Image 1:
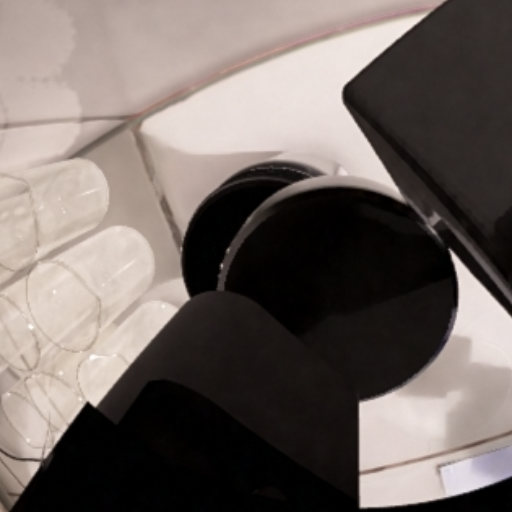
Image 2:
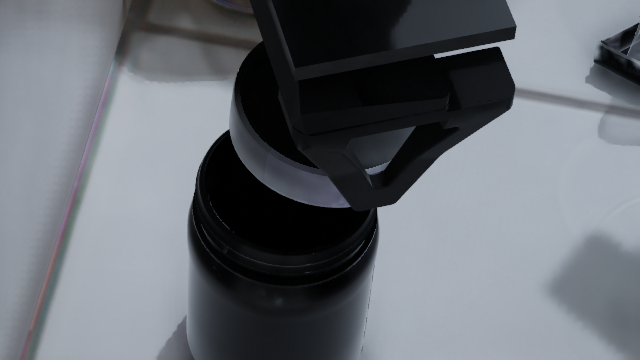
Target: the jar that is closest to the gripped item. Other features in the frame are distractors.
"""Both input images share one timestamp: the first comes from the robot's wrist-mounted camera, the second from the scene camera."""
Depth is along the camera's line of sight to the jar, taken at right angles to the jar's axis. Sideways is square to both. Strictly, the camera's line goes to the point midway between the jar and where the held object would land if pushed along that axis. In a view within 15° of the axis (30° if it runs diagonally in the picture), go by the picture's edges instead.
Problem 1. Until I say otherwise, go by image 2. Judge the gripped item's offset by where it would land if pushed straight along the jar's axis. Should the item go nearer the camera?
Yes

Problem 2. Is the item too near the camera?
No

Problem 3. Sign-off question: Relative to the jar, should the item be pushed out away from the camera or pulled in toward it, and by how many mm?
In toward the camera, 19.8 mm

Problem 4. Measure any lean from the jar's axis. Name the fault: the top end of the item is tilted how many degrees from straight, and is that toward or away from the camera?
1.9 degrees away from the camera

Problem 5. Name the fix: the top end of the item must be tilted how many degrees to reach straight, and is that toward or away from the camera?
1.9 degrees toward the camera

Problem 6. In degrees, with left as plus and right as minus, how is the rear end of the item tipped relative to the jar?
-3.1°

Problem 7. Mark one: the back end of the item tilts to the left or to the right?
right

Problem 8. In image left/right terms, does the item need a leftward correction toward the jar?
Yes
